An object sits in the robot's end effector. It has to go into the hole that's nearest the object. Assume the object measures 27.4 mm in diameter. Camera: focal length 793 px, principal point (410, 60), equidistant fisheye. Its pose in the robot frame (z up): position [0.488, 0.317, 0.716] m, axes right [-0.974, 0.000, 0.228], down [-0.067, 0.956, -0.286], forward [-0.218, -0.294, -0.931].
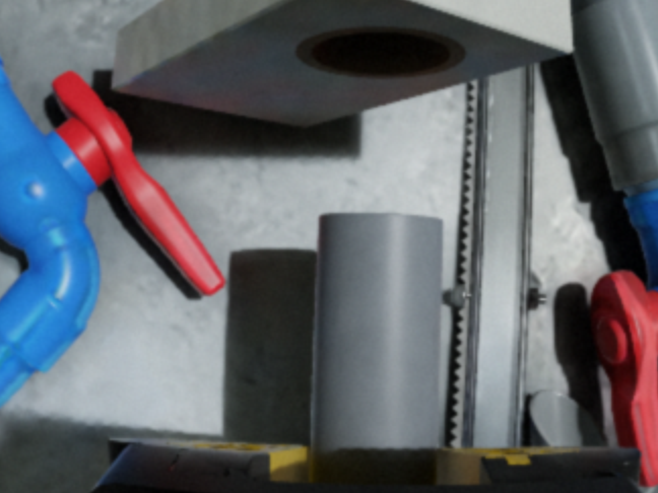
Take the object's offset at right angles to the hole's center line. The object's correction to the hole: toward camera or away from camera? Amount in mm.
Toward camera, 22.0 mm.
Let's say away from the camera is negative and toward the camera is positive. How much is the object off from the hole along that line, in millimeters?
-22.0 mm
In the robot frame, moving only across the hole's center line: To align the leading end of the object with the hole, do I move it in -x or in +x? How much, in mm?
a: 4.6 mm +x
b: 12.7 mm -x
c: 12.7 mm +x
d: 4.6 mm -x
a
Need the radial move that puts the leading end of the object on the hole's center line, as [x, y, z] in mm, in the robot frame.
[4.6, 0.0, 21.5]
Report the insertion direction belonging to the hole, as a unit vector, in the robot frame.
[0.00, -1.00, 0.00]
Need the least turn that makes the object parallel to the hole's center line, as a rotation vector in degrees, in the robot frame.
[1, 0, 1]
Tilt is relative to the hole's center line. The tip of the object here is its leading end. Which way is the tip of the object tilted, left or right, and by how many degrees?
Right, 2 degrees
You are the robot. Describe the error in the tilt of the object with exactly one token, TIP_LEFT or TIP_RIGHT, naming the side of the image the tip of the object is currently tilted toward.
TIP_RIGHT
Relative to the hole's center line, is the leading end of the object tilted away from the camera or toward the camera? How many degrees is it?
1° toward
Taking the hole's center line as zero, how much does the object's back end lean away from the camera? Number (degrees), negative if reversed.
1
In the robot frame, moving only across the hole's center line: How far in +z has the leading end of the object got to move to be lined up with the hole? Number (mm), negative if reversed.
21.5
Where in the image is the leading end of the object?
(381, 218)
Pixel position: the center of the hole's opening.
(380, 55)
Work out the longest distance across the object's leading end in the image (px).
125
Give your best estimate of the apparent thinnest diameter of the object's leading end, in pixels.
10
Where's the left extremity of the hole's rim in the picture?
(311, 54)
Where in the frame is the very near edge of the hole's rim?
(380, 32)
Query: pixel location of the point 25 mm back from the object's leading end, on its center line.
(377, 331)
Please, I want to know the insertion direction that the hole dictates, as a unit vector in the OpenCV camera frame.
[0.00, -0.96, 0.29]
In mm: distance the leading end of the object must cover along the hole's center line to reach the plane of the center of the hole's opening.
30.5 mm
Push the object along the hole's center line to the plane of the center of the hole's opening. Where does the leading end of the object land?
(382, 84)
